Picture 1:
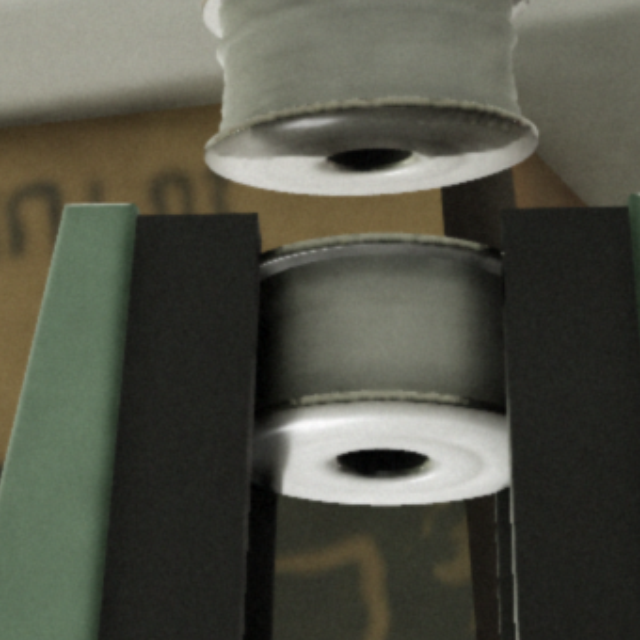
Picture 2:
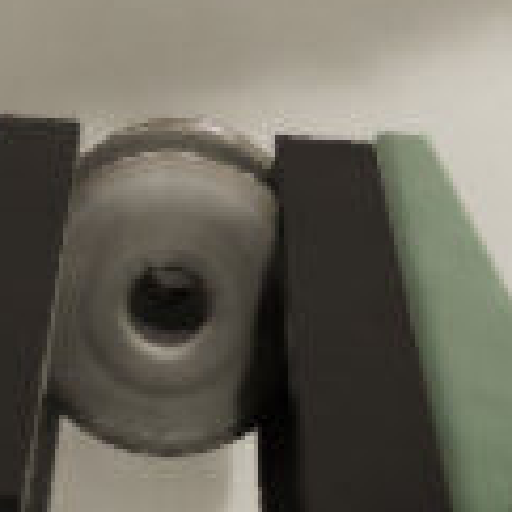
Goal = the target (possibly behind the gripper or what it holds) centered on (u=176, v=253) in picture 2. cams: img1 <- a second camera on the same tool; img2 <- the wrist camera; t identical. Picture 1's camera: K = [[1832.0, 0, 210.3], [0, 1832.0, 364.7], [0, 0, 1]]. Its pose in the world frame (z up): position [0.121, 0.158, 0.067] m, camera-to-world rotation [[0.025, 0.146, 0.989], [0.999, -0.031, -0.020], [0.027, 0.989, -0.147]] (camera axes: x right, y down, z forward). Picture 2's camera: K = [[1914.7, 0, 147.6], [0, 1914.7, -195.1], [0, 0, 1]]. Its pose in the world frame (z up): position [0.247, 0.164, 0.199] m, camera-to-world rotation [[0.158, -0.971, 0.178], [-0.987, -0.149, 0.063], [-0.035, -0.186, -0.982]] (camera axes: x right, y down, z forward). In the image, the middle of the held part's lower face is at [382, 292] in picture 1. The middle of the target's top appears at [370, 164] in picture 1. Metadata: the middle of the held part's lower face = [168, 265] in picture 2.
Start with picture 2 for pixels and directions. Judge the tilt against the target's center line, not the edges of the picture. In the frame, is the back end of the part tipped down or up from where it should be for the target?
down
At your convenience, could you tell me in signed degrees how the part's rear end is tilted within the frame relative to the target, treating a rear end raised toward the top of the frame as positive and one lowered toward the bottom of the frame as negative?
-11.9°
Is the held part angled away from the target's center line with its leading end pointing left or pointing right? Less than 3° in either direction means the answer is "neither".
neither
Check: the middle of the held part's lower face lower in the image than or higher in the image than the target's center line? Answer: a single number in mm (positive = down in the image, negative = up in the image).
0.5
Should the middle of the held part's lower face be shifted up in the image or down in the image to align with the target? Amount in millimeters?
Up, 0.5 mm
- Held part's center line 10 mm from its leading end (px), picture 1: [382, 438]
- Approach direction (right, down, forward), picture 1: [-0.03, -0.99, 0.15]
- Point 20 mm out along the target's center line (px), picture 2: [171, 265]
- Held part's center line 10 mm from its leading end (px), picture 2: [168, 301]
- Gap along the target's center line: 8.7 mm
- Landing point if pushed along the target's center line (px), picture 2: [171, 259]
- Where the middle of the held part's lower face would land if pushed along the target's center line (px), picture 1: [377, 161]
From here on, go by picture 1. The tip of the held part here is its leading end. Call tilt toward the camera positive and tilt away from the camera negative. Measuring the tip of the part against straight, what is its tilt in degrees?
-11.8°
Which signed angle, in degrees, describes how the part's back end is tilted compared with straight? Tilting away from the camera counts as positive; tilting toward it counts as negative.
-11.8°
